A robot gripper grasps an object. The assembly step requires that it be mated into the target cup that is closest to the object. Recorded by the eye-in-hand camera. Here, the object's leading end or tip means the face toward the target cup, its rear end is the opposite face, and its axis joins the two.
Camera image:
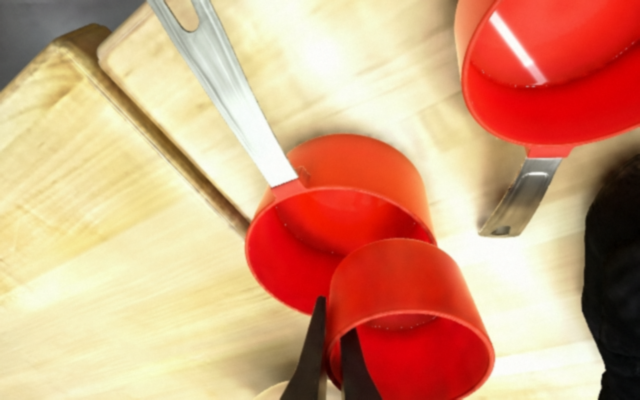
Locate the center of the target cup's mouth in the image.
(338, 264)

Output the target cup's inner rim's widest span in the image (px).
187 px

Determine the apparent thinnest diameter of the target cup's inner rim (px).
128 px

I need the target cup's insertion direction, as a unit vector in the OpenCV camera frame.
[0.12, -0.61, 0.78]

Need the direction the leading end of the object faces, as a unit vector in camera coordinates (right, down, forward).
[0.07, -0.54, 0.84]

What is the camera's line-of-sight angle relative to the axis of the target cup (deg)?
48 deg

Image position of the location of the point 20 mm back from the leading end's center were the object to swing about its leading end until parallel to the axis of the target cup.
(397, 330)

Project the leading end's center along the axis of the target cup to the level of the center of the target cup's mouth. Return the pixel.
(393, 253)

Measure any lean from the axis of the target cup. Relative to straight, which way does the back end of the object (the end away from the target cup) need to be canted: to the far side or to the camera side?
Far side

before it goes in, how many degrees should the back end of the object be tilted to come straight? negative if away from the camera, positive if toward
-5°

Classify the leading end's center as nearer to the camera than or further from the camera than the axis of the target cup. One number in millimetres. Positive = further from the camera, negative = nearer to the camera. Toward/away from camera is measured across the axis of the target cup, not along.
-8.8

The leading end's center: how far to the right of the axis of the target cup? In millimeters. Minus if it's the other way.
23.8

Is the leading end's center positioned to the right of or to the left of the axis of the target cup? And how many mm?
right, 23.8 mm

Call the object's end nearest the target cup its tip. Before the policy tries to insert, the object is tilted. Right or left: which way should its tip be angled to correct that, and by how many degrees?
Right, 3 degrees

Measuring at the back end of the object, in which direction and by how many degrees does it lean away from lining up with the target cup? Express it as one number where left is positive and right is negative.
-3°
